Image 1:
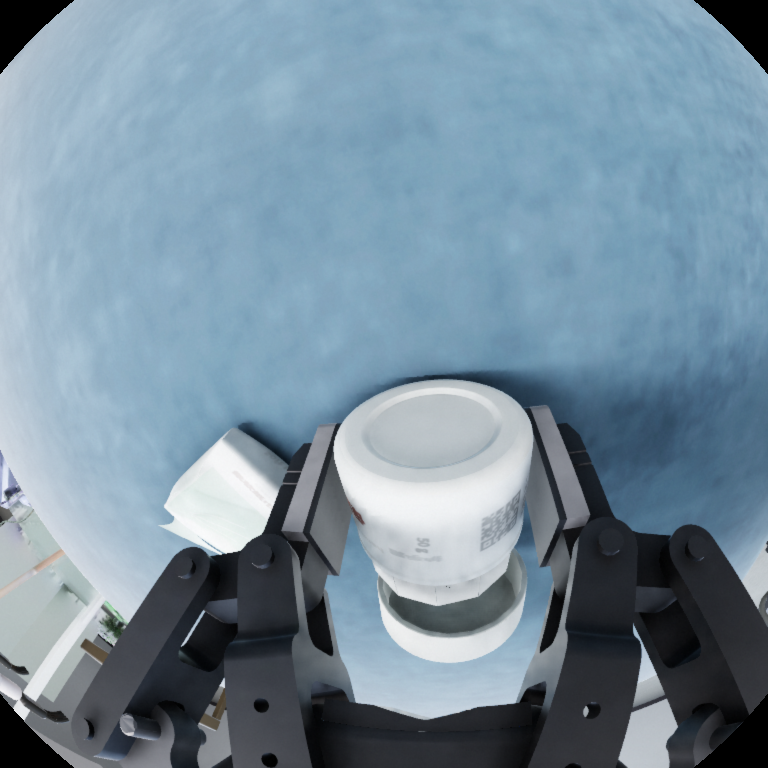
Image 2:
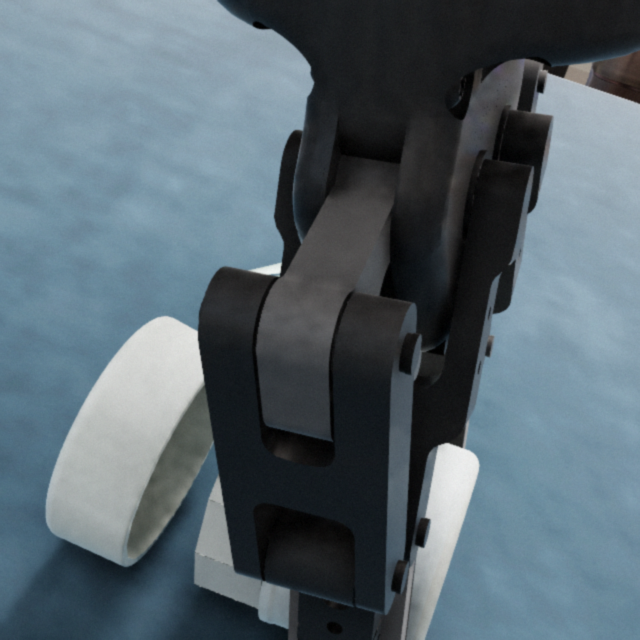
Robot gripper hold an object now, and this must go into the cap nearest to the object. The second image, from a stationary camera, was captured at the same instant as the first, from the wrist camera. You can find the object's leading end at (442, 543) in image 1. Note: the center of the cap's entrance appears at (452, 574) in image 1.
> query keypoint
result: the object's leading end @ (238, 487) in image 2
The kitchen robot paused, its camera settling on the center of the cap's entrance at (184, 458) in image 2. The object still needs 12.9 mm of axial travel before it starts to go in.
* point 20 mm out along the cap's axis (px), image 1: (452, 535)
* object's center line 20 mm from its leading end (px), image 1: (438, 503)
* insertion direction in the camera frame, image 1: [0.12, 0.94, 0.32]
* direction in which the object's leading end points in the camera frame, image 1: [0.16, 0.88, 0.44]
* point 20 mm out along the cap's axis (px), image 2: (265, 499)
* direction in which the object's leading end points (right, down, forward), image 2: [-0.93, -0.31, 0.18]
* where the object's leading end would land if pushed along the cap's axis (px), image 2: (187, 461)
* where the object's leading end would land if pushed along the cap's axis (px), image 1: (442, 567)
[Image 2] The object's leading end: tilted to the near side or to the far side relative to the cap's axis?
far side
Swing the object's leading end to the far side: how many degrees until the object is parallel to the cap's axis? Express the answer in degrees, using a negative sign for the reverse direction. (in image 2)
-4.8
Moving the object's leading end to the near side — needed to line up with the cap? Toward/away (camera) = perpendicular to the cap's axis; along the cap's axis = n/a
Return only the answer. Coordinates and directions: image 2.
yes
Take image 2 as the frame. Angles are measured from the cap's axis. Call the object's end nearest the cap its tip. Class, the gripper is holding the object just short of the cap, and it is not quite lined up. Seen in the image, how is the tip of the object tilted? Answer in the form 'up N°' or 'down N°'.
down 6.5°
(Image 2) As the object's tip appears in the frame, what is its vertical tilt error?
Tip tilted down
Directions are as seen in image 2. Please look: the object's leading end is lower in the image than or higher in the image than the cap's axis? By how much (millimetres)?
0.3 mm lower
